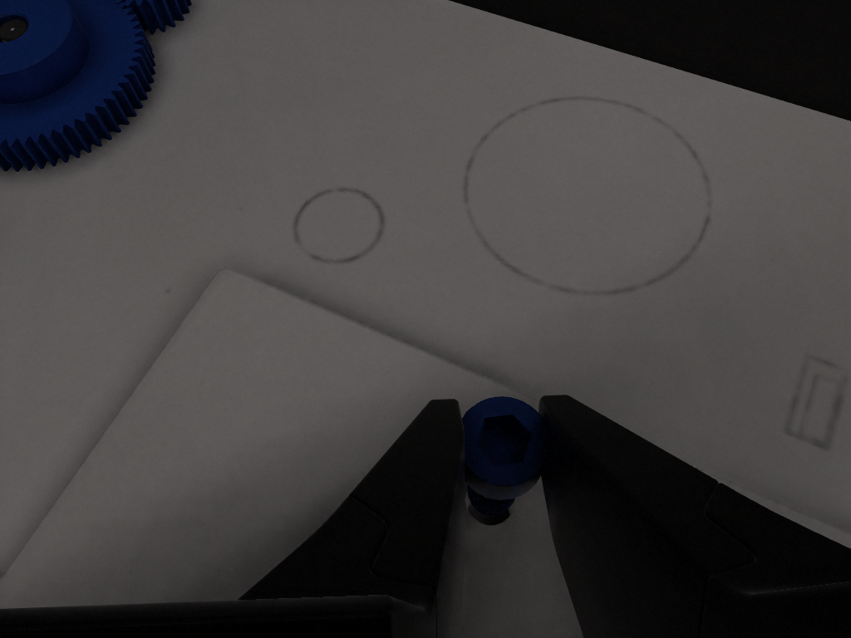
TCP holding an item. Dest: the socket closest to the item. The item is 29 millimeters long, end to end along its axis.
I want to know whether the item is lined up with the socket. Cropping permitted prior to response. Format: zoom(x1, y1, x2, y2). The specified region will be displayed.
zoom(420, 410, 580, 570)
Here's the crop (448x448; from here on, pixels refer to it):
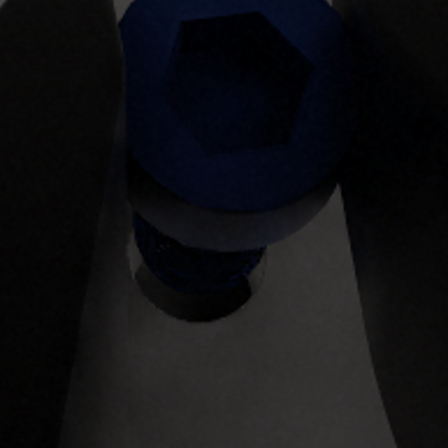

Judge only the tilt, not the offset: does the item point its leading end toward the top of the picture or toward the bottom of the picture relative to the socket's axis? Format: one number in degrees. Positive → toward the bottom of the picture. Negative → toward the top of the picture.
-1

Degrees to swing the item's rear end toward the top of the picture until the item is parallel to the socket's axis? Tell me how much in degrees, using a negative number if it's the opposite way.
1

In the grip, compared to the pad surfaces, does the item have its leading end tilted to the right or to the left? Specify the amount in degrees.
right, 1 deg

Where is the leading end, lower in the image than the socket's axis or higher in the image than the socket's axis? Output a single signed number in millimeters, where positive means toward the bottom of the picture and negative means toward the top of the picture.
2

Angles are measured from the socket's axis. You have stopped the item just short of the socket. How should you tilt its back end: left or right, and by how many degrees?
Left, 2°

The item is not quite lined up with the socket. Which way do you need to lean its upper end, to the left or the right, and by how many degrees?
To the left, 2°

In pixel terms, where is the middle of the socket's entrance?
(197, 252)

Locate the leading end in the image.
(199, 226)

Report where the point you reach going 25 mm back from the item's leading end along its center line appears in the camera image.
(229, 102)

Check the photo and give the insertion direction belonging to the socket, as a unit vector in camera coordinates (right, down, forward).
[0.04, 0.47, 0.88]

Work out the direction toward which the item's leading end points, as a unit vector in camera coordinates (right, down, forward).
[0.02, 0.46, 0.89]

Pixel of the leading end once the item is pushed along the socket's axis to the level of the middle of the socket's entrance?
(193, 275)

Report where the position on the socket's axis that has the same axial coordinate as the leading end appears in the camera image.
(203, 201)
